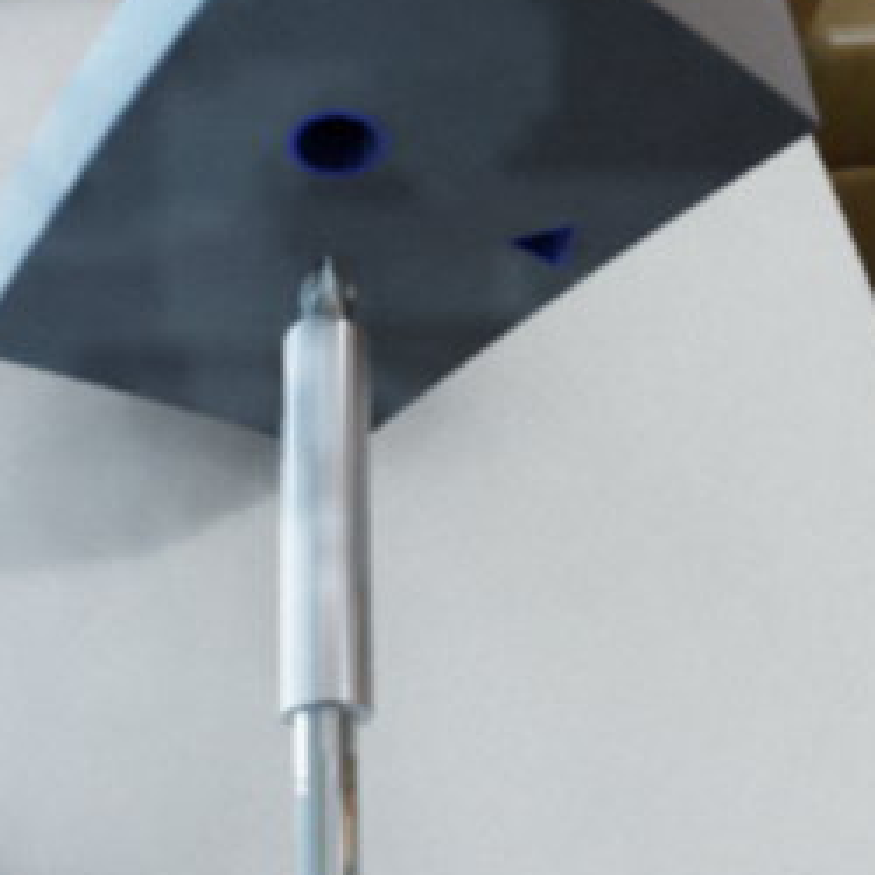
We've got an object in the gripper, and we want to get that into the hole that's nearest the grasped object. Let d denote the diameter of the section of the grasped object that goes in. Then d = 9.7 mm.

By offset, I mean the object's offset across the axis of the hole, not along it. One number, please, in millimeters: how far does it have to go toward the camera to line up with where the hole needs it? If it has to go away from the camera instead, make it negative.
+2.4 mm

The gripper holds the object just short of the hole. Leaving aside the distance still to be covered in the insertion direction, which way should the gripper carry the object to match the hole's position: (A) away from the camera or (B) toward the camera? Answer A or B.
B
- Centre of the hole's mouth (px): x=336, y=144
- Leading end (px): x=328, y=259
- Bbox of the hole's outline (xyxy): [295, 116, 377, 171]
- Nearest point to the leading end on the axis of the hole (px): x=332, y=246
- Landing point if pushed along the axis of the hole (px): x=332, y=157
